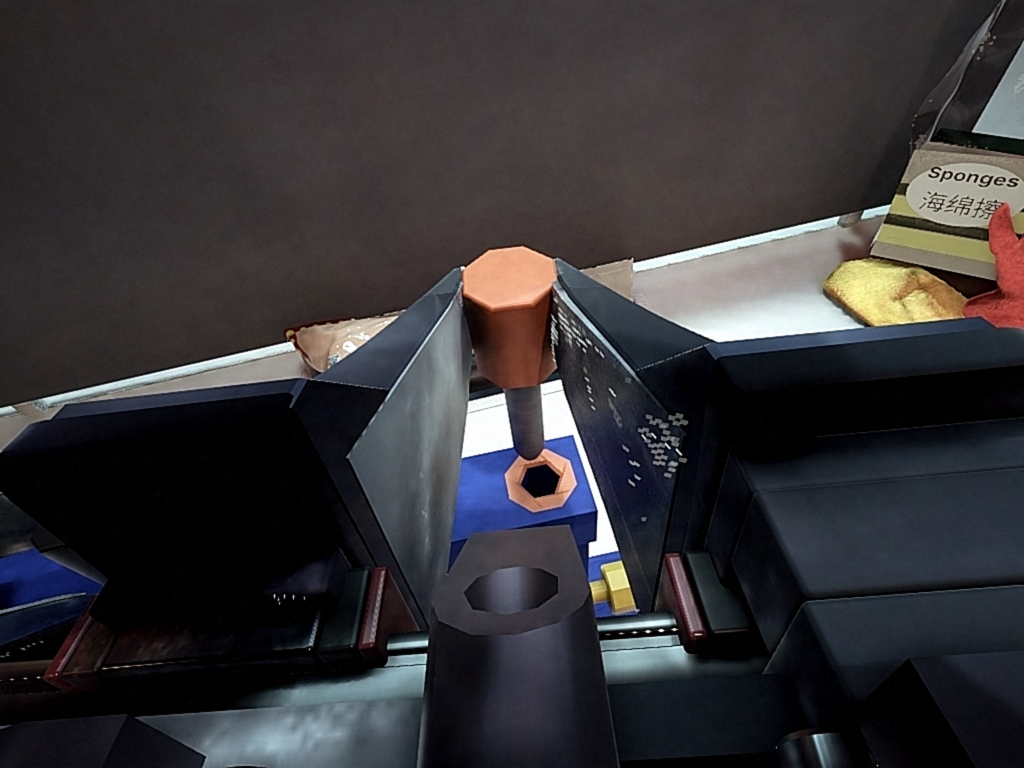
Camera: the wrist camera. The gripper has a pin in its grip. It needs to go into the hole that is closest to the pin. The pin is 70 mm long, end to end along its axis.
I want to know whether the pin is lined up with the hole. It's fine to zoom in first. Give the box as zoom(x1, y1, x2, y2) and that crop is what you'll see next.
zoom(430, 390, 600, 560)
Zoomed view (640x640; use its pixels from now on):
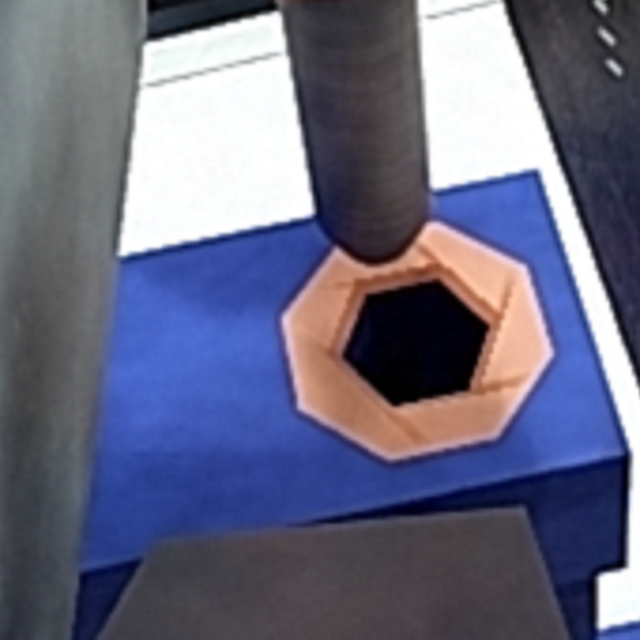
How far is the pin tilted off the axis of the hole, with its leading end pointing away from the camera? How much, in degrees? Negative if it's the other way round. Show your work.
If it were straight, the pin would be seen about 35° from end-on
It's seen about 32° from end-on
Its tail end leans 35 - 32 = 3° toward the camera, so its leading end points away from the camera
So: 3
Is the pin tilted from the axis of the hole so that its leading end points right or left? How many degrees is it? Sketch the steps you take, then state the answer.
Leading end at (376, 233)
20 mm back along its center line: (359, 95)
If it were straight, that would be at (354, 85)
The difference has a component of 4.0 px right
At about 13.15 px/mm, that's 4.0 / 13.15 = 0.3 mm
Its tail end leans asin(0.3 / 20) = 1° that way, so its leading end points left
So: Left, 1 degree
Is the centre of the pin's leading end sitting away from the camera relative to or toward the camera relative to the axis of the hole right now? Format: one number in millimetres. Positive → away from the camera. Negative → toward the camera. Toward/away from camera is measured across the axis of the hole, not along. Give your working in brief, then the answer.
Leading end at (376, 233), hole at (414, 335)
Gap along the axis ≈ 9.5 mm
Pushed straight in, it lands at (385, 295)
Its miss has a component of 44.3 px away from the camera
Scale that way ≈ 9.9 px/mm
Offset = 44.3 / 9.9 = 4.5 mm
So: 4.5
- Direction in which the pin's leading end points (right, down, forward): [0.09, 0.63, 0.77]
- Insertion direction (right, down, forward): [0.11, 0.67, 0.73]
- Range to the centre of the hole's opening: 16.1 cm
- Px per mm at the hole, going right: 11.6
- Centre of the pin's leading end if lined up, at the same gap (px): (406, 275)
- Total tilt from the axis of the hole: 3 degrees
